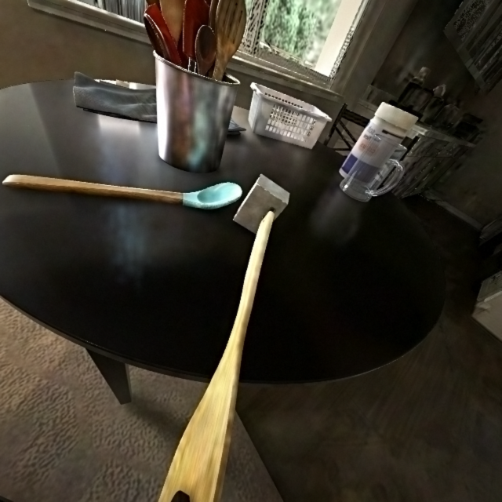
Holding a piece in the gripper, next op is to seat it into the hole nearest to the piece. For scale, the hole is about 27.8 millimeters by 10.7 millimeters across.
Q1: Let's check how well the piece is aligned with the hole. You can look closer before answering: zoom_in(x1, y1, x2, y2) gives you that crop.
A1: zoom_in(230, 180, 330, 280)
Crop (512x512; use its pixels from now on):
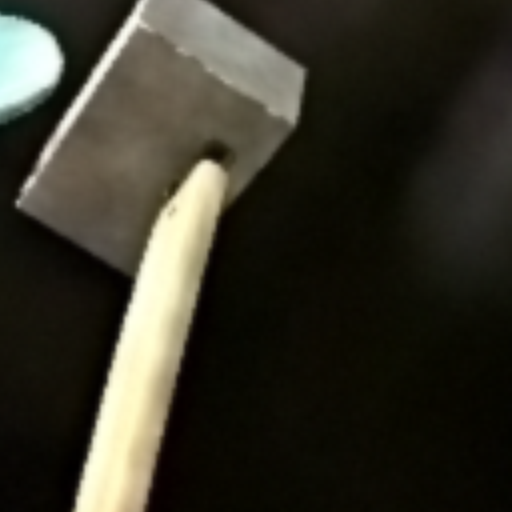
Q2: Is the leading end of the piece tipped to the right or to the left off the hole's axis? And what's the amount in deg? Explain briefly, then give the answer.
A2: Leading end at (193,195)
50 mm back along its center line: (164,305)
If it were straight, that would be at (162,303)
The difference has a component of 2.9 px to the right
At about 4.05 px/mm, that's 2.9 / 4.05 = 0.7 mm
Its tail end leans asin(0.7 / 50) = 1° that way, so its leading end points to the left
Answer: left, 1°
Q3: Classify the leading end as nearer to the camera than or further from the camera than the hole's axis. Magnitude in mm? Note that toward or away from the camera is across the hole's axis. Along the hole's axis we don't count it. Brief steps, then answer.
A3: Leading end at (193,195), hole at (199,177)
Gap along the axis ≈ 18.5 mm
Pushed straight in, it lands at (202,162)
Its miss has a component of 15.5 px nearer to the camera
Scale that way ≈ 2.94 px/mm
Offset = 15.5 / 2.94 = 5.3 mm
Answer: nearer, 5.3 mm
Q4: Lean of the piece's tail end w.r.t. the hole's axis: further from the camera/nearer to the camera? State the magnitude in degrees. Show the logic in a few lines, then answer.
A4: If it were straight, the piece would be seen about 33° from end-on
It's seen about 33° from end-on
Its tail end leans 33 - 33 = 0°
Answer: 0°
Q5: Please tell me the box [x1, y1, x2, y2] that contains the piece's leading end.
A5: [161, 158, 226, 230]
